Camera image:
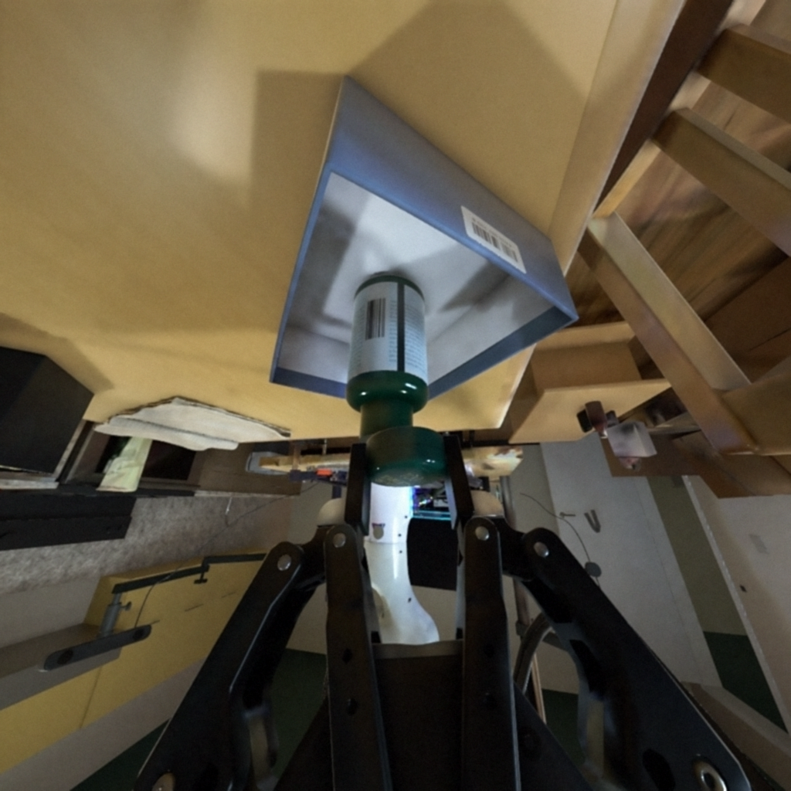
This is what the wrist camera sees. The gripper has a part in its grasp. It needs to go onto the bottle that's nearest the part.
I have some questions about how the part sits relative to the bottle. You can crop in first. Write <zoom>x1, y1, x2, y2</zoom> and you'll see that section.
<zoom>350, 360, 500, 510</zoom>
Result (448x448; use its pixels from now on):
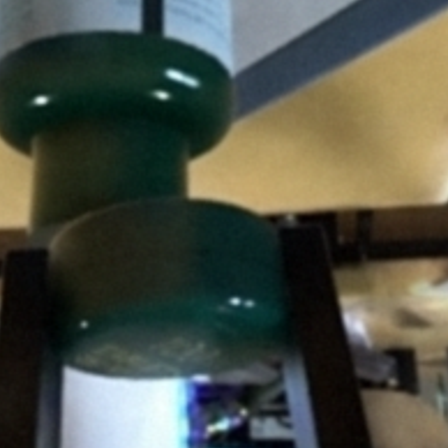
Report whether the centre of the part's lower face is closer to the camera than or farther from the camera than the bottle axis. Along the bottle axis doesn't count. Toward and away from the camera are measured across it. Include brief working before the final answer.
Leading end at (163, 247), bottle at (108, 241)
Gap along the axis ≈ 4.0 mm
Pushed straight on, it lands at (163, 225)
Its miss has a component of 16.7 px closer to the camera
Scale that way ≈ 1.31 px/mm
Offset = 16.7 / 1.31 = 12.7 mm
Answer: Closer
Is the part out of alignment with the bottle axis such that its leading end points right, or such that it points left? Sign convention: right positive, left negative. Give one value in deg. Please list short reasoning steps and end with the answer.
Leading end at (163, 247)
10 mm back along its center line: (167, 303)
If it were straight, that would be at (163, 306)
The difference has a component of 3.6 px right
At about 5.98 px/mm, that's 3.6 / 5.98 = 0.6 mm
Its tail end leans asin(0.6 / 10) = 3° that way, so its leading end points left
Answer: -3
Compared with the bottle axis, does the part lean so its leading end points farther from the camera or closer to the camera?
Farther
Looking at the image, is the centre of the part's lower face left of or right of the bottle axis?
Right
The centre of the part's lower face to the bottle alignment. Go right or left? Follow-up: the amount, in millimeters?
10.0 mm left
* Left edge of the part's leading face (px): (49, 253)
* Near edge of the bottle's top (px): (105, 220)
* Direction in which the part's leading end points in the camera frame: [-0.05, -0.83, 0.55]
